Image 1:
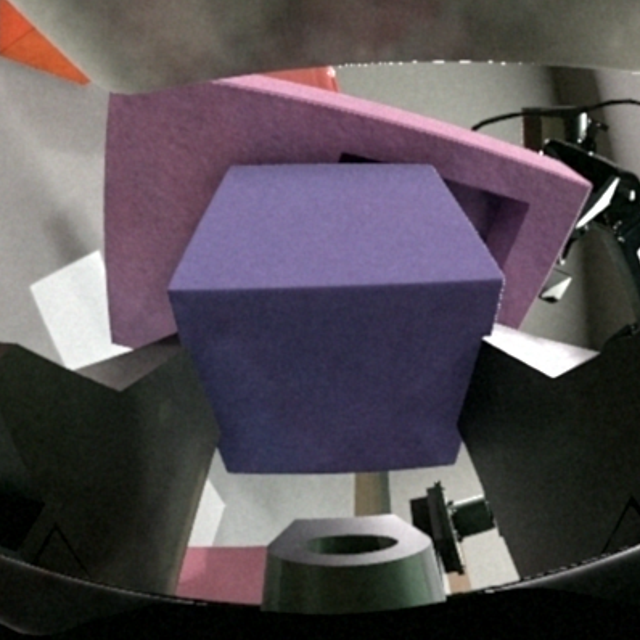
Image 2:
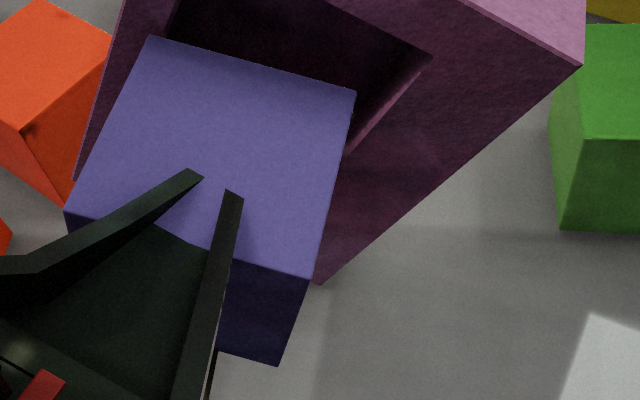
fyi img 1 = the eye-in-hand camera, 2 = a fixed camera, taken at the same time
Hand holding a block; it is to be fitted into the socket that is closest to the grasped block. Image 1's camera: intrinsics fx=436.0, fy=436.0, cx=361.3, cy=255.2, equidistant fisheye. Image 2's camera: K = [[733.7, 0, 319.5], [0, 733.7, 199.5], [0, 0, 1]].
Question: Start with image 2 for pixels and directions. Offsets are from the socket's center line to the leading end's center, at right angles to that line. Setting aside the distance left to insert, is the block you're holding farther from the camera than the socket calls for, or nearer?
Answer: Farther

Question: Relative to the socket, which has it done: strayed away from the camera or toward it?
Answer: away

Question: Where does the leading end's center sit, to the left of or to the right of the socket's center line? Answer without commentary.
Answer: Left

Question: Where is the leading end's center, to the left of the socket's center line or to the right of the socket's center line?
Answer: Left

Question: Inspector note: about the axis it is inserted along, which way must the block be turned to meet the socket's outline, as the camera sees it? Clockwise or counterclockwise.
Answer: clockwise

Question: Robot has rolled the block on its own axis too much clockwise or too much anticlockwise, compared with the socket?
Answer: anticlockwise
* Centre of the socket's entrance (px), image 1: (412, 267)
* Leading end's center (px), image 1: (334, 254)
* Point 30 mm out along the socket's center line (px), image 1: (430, 325)
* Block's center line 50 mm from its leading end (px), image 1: (339, 367)
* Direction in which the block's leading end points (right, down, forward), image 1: [-0.07, -0.50, 0.86]
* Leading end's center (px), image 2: (244, 127)
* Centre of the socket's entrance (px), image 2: (275, 74)
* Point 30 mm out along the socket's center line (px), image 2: (245, 158)
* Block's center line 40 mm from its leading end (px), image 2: (205, 236)
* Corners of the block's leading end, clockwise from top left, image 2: (148, 28), (360, 91), (320, 205), (151, 156)
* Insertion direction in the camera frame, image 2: [0.22, -0.80, 0.55]
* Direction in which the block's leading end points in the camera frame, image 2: [0.22, -0.80, 0.56]
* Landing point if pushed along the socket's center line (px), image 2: (245, 124)
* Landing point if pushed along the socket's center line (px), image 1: (334, 252)
